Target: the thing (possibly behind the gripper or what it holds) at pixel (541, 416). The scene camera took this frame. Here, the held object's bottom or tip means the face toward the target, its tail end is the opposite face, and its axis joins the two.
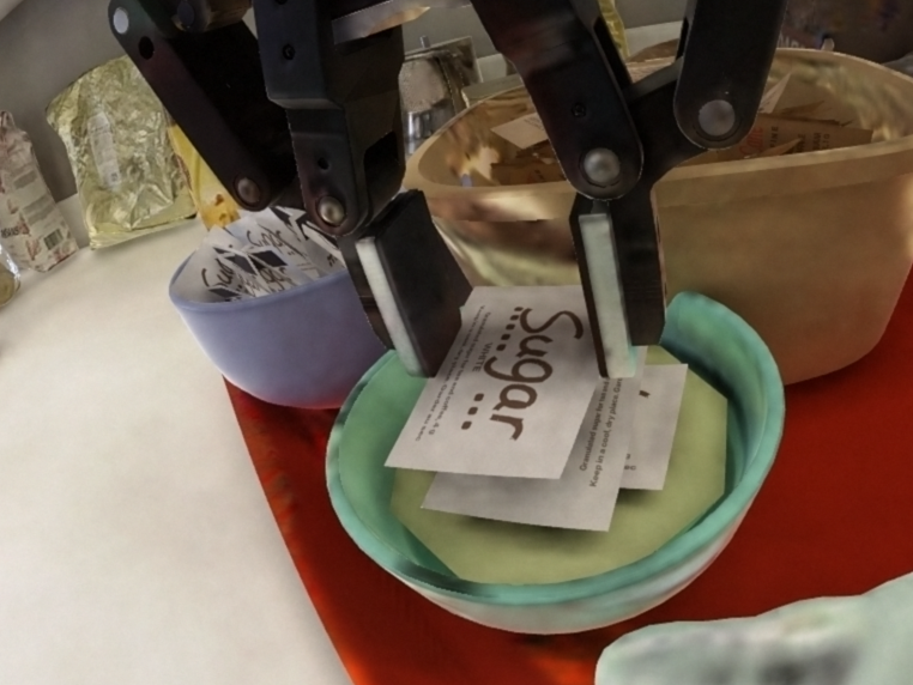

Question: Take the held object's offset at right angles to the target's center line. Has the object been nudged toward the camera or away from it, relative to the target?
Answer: Toward it

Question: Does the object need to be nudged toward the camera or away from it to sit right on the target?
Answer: Away from it

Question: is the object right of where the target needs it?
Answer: no

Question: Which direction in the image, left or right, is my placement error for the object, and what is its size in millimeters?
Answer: Left, 2 mm

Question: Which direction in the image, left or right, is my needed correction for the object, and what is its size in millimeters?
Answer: Right, 2 mm
